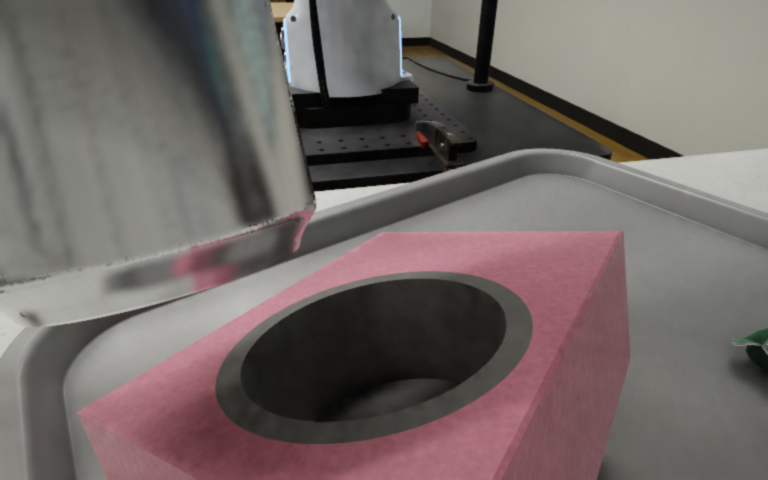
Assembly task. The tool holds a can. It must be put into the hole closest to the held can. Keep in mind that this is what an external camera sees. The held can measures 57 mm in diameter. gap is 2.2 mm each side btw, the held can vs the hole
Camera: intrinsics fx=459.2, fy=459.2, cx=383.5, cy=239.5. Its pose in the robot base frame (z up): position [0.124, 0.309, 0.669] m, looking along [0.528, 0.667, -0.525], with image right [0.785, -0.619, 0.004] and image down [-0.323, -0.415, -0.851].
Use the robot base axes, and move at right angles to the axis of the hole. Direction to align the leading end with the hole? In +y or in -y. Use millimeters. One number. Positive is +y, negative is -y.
-4.0
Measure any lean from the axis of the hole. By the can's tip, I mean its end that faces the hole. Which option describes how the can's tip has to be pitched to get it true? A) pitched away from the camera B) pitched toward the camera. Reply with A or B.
A
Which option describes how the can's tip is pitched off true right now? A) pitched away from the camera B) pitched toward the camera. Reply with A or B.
B
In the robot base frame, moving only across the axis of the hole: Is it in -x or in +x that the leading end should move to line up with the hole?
+x
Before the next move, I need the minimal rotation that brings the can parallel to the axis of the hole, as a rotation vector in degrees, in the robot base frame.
[6, -4, 1]
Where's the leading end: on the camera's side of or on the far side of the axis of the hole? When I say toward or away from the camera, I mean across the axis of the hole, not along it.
camera's side
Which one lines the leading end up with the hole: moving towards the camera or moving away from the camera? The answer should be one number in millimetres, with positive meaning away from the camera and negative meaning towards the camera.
7.6
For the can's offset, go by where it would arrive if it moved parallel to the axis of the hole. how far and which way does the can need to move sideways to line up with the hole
35.1 mm right
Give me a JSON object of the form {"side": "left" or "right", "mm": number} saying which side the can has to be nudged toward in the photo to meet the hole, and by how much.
{"side": "right", "mm": 35.1}
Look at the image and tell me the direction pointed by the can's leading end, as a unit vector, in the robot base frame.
[-0.07, -0.42, -0.90]
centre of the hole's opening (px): (372, 332)
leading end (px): (173, 276)
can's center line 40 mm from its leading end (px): (108, 52)
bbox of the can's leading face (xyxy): [11, 242, 302, 330]
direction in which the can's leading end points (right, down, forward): [0.21, 0.97, 0.16]
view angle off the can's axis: 83°
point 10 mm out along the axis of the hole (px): (363, 293)
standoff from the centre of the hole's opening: 27.5 mm
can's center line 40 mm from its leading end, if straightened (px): (91, 47)
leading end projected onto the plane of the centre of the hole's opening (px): (218, 402)
